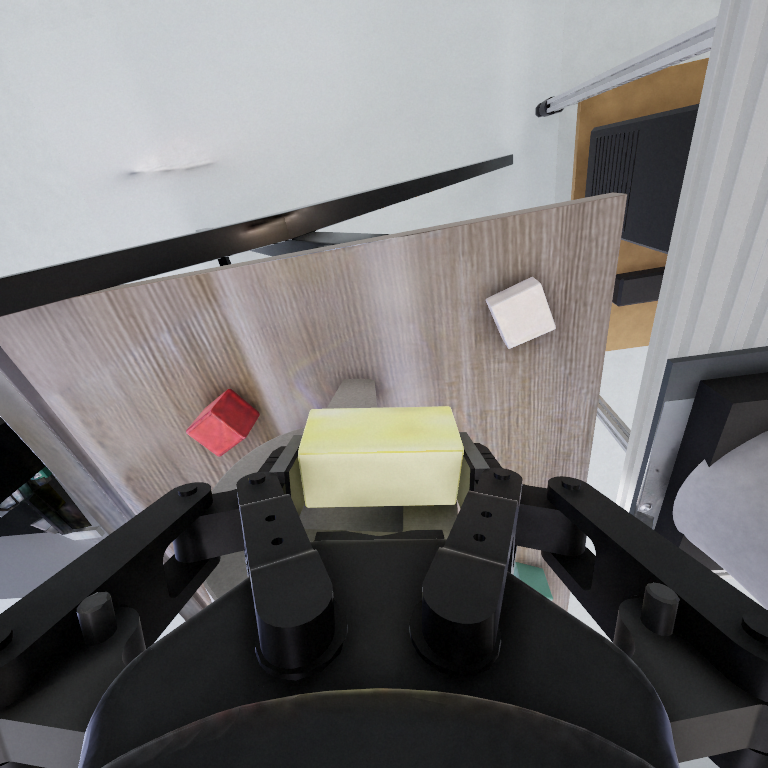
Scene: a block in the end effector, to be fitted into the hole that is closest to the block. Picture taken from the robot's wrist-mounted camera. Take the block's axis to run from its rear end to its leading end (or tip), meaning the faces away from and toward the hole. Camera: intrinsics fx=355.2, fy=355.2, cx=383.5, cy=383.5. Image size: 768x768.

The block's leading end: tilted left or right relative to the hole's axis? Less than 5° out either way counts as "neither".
neither
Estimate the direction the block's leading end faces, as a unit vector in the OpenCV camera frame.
[0.02, 0.87, 0.50]
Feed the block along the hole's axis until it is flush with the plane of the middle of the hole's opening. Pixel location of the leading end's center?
(381, 494)
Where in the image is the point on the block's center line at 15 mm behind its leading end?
(379, 454)
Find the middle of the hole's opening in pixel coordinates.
(330, 496)
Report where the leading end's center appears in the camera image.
(380, 481)
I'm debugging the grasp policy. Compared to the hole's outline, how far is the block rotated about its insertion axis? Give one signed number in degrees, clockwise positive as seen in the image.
-4°
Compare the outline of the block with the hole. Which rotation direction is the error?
Counterclockwise
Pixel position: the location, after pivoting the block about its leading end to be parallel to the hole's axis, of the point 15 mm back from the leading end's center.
(379, 455)
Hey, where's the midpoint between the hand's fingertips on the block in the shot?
(380, 456)
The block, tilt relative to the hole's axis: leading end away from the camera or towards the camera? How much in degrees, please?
1° towards
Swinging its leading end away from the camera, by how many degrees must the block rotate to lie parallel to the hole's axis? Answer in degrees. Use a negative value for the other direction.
1
